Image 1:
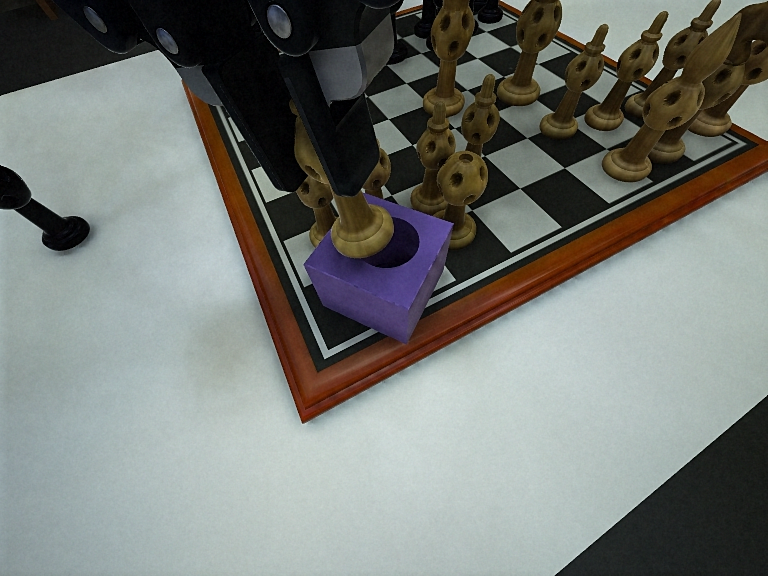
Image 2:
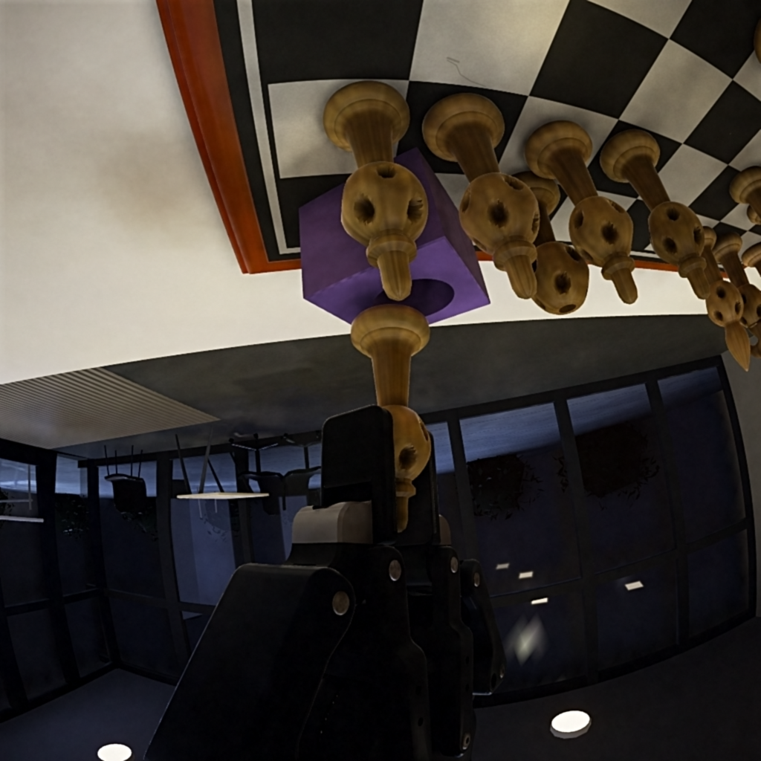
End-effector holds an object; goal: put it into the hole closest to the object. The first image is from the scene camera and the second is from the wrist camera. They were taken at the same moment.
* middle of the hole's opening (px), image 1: [387, 241]
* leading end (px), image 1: [364, 235]
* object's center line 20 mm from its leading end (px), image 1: [349, 199]
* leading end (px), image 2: [389, 325]
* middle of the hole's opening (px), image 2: [413, 301]
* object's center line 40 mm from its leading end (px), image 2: [394, 437]
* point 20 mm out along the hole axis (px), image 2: [423, 351]
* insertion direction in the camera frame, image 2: [-0.14, -0.95, 0.29]
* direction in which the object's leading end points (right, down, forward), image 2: [-0.02, -0.90, 0.44]
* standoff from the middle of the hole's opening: 0.0097 m
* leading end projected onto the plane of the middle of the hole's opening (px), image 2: [385, 301]
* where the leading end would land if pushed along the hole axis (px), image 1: [366, 248]
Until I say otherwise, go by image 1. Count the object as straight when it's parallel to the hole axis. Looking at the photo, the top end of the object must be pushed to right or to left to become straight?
right
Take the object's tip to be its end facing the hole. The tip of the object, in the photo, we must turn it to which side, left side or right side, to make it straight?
left
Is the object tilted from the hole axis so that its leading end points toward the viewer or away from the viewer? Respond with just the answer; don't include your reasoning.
toward
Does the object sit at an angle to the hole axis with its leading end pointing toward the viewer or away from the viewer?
toward
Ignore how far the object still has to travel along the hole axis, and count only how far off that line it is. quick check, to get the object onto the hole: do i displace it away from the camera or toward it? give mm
away from the camera, 3.0 mm
